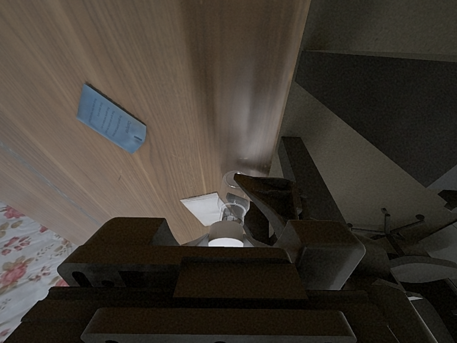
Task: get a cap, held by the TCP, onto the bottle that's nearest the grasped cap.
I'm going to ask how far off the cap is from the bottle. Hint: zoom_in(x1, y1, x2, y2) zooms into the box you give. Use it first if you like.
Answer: zoom_in(170, 170, 270, 270)
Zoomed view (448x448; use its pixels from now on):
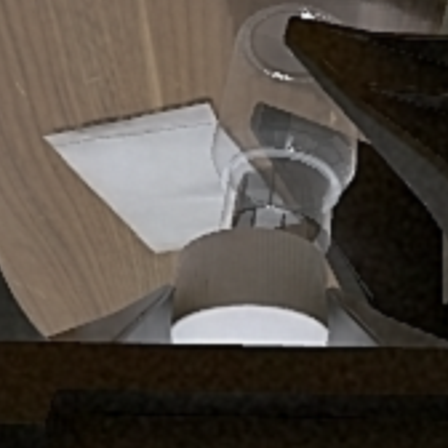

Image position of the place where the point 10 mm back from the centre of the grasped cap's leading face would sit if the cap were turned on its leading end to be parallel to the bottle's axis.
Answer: (245, 306)

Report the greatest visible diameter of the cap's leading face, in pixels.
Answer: 150

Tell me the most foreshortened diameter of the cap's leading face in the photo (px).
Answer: 72

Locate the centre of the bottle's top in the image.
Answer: (274, 229)

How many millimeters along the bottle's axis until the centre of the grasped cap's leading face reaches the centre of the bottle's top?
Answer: 20 mm

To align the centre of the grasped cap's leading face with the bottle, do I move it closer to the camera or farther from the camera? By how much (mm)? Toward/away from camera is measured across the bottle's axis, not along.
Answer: 17 mm farther

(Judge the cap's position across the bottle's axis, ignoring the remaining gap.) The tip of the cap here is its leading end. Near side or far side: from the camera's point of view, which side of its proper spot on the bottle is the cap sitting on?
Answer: Near side

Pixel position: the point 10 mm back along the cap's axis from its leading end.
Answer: (250, 306)

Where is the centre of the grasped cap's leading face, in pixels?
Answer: (251, 265)

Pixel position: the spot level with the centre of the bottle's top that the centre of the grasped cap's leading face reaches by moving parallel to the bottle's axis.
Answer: (261, 194)
